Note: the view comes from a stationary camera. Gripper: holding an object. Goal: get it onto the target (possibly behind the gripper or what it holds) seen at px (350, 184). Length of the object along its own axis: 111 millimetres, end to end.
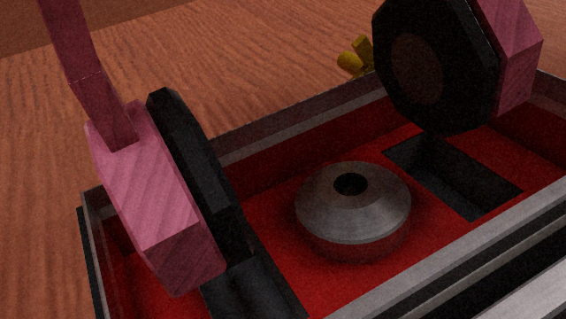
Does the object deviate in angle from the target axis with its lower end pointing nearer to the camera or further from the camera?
further

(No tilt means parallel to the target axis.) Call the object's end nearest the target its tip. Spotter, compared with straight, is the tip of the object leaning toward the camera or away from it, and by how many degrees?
Away from the camera, 4°

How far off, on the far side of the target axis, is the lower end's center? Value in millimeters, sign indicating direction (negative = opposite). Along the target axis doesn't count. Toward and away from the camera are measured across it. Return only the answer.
-3.4

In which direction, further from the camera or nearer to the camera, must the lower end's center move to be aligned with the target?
further

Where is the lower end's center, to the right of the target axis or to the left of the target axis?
left

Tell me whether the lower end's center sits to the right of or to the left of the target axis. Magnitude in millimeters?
5.8 mm left
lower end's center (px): (330, 173)
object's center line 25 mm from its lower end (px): (320, 108)
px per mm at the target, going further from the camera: 2.1
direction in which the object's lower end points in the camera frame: [0.19, 0.72, 0.67]
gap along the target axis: 8.1 mm
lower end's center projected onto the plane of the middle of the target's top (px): (332, 192)
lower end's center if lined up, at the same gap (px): (349, 164)
